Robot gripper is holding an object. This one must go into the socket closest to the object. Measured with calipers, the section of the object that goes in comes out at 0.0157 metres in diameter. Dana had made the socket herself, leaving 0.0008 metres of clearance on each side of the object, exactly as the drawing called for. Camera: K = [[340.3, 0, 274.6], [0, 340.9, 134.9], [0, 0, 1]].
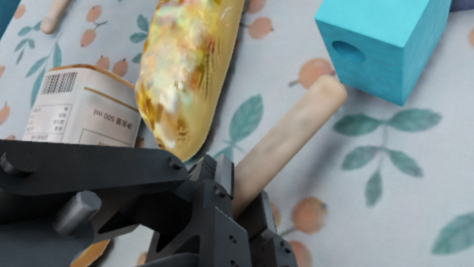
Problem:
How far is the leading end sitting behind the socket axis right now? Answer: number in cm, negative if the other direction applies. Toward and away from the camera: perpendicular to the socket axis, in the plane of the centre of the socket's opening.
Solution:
-0.44

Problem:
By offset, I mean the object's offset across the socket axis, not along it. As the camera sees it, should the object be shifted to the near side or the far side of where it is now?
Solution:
the far side

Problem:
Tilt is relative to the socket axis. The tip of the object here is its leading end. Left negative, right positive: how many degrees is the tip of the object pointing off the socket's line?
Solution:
14°

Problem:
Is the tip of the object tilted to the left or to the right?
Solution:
The tip is tilted to the right.
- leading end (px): (338, 82)
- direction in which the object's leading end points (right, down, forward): [0.69, -0.73, 0.05]
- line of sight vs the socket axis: 69 degrees
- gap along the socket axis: 1.62 cm
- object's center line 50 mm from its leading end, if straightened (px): (284, 181)
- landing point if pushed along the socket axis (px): (356, 51)
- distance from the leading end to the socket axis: 0.52 cm
